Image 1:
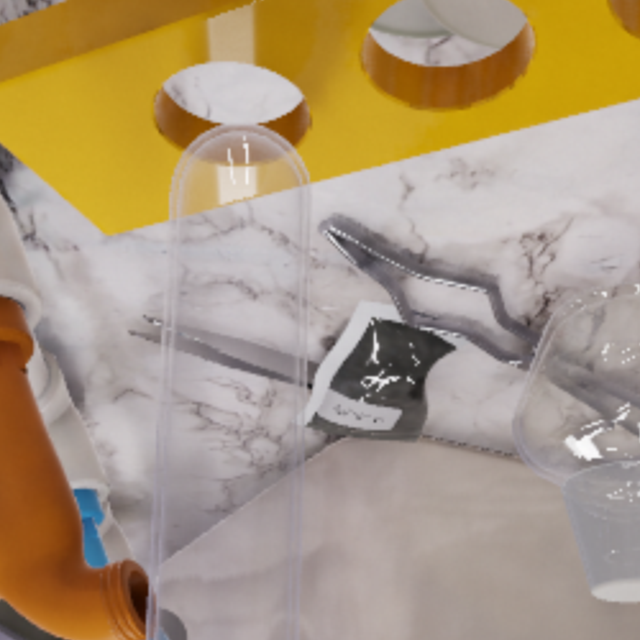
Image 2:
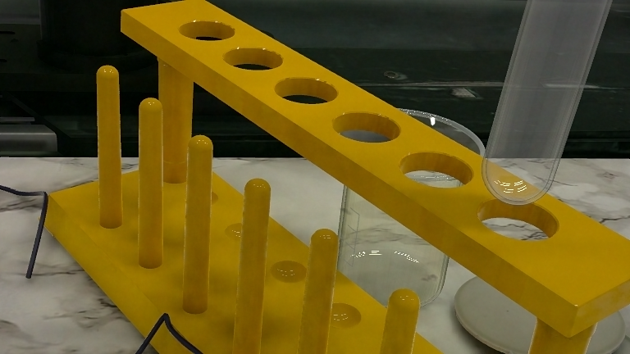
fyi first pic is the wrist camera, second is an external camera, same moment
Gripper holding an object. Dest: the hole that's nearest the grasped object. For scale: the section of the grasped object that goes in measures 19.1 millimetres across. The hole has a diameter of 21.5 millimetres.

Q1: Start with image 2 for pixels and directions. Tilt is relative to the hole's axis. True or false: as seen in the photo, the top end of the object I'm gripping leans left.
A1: False

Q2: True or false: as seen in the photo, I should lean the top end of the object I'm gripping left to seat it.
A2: True

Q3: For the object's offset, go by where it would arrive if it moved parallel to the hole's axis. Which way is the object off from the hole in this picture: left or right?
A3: left

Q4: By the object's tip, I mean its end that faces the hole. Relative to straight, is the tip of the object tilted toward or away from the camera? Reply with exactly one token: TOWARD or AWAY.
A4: TOWARD

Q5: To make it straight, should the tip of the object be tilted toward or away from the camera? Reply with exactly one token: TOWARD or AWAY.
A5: AWAY

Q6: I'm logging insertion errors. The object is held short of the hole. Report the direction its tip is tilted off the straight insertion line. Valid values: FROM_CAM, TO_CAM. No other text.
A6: TO_CAM
